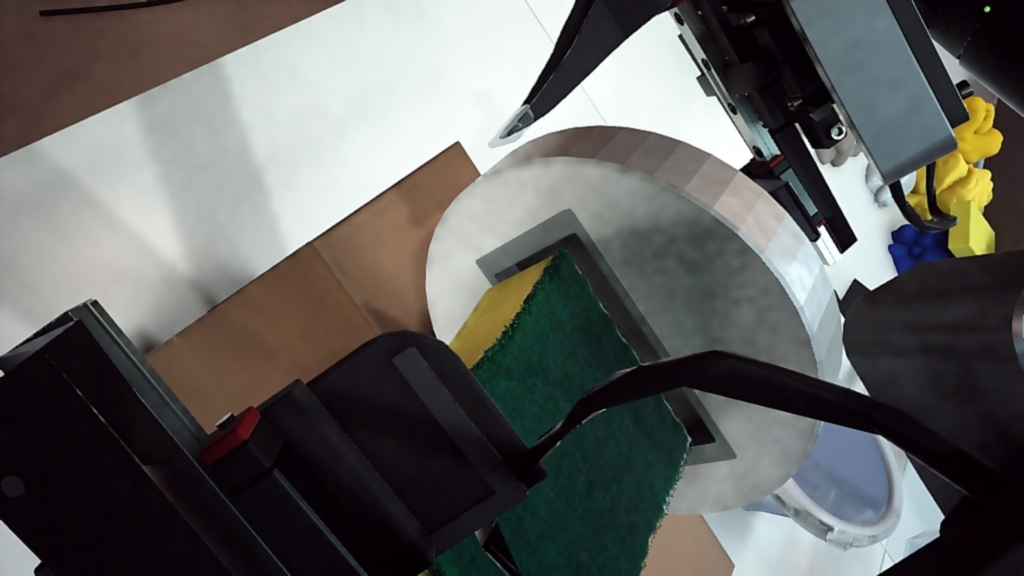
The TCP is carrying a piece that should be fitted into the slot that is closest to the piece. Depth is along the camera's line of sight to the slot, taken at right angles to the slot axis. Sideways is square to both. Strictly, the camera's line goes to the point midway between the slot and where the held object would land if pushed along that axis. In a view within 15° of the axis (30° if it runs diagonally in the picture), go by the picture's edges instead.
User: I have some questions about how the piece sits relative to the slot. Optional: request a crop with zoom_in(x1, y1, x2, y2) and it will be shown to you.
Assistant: zoom_in(340, 76, 840, 576)
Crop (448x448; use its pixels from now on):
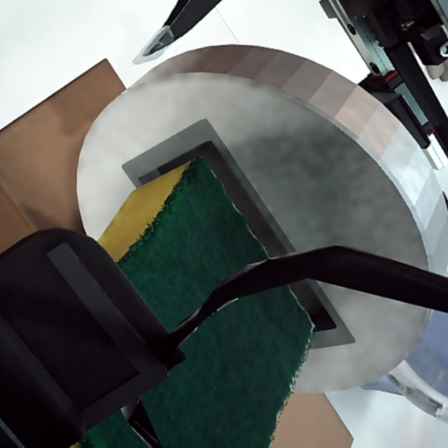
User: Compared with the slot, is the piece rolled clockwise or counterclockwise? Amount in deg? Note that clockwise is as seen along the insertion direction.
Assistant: 0°
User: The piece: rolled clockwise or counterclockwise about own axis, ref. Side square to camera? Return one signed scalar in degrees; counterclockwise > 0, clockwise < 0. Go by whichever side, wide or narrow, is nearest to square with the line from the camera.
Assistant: -31
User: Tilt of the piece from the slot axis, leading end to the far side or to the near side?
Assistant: far side
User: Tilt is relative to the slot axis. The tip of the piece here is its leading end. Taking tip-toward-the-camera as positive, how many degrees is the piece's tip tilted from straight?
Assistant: -9 degrees
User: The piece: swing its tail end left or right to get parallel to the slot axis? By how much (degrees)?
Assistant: left, 4°
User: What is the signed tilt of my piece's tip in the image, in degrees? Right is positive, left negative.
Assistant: -4°
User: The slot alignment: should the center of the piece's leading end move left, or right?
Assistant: right
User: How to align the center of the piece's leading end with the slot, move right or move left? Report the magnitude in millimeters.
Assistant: right, 1.6 mm
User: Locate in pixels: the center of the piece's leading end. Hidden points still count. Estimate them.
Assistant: (225, 254)
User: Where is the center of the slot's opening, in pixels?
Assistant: (234, 250)
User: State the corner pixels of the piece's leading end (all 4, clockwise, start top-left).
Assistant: (132, 186), (203, 149), (319, 324), (244, 347)
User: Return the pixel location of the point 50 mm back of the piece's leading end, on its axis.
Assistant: (168, 351)
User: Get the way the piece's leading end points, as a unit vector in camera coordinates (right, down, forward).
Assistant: [0.38, -0.46, 0.80]
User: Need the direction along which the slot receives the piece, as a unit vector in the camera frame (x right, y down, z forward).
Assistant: [0.49, -0.52, 0.70]
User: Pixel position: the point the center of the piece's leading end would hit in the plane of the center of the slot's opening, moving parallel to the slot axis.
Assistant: (231, 246)
